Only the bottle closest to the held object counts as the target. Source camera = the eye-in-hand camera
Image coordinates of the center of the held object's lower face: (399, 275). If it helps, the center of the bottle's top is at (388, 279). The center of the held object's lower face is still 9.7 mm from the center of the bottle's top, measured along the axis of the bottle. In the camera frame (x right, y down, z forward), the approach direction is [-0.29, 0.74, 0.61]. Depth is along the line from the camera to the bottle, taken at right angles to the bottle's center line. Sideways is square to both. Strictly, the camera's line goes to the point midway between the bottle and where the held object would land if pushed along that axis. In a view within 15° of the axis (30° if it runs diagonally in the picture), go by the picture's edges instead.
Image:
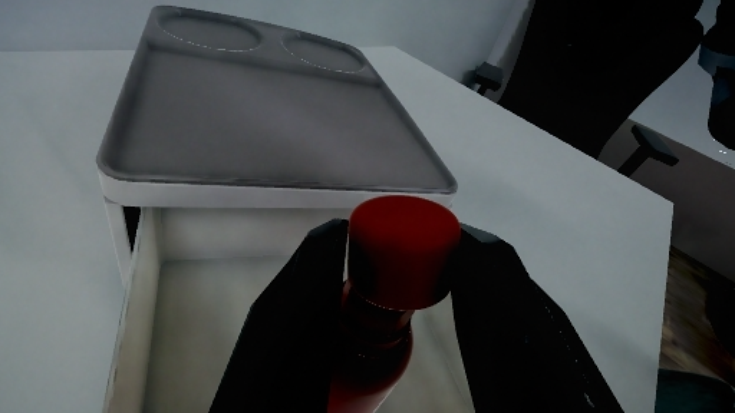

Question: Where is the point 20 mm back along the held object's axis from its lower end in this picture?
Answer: (405, 215)
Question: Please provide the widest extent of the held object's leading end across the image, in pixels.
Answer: 105 px
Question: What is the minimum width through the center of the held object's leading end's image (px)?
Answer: 63 px
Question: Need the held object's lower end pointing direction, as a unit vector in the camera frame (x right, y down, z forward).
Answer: [-0.04, 0.90, 0.43]
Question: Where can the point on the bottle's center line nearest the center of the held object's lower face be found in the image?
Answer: (398, 260)
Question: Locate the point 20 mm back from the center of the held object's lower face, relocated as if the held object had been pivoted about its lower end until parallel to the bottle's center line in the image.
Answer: (425, 228)
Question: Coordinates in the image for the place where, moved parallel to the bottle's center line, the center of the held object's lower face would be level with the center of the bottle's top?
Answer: (388, 294)
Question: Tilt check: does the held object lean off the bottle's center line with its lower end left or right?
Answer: Right
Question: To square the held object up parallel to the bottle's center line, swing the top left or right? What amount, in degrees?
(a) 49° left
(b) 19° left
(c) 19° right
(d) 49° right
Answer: c
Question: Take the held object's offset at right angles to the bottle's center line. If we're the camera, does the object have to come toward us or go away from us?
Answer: away from us
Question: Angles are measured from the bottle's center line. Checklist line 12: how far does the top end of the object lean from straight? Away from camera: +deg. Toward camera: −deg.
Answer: 7°
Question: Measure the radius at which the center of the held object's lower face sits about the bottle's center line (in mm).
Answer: 5.9 mm
